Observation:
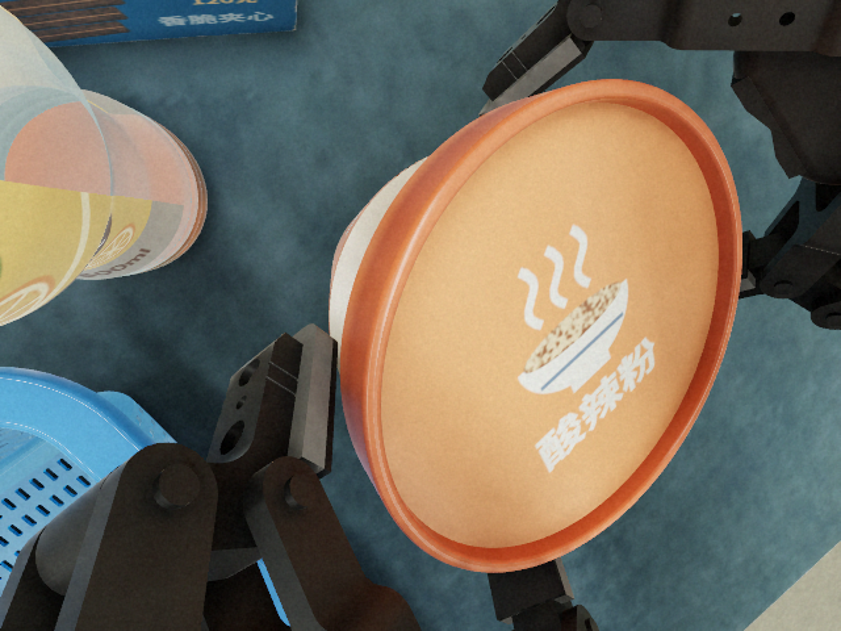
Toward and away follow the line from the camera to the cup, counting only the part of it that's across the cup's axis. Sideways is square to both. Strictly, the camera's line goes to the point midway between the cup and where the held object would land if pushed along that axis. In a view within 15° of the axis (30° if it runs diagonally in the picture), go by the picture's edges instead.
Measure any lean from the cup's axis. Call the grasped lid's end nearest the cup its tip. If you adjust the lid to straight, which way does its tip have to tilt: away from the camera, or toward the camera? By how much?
Away from the camera, 14 degrees
